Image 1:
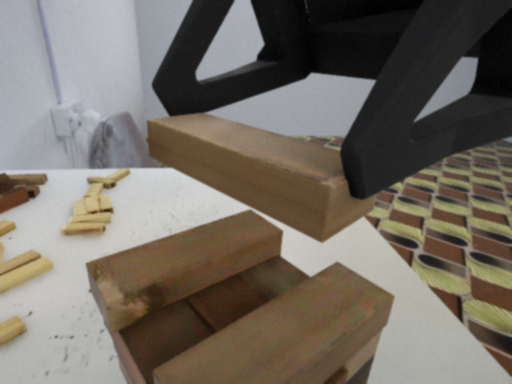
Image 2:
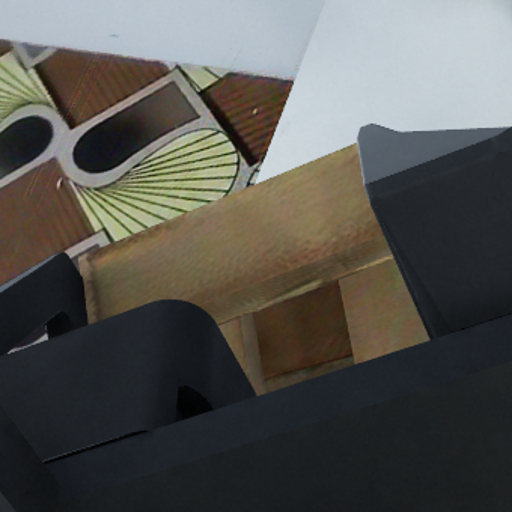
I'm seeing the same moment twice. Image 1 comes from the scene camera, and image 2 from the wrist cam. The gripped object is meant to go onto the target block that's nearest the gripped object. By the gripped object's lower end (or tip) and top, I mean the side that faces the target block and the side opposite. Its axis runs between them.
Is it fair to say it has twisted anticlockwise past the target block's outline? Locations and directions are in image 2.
Yes
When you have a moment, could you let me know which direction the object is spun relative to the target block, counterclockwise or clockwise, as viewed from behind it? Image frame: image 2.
Counterclockwise
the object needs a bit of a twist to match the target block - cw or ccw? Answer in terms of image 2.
cw
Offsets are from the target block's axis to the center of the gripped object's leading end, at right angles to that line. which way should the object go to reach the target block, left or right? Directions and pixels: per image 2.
left
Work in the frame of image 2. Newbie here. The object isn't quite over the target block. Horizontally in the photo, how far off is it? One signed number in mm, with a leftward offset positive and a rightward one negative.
-1.8 mm
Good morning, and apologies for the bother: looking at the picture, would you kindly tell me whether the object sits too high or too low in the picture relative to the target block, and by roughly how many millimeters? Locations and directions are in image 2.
Too low, by 2.1 mm
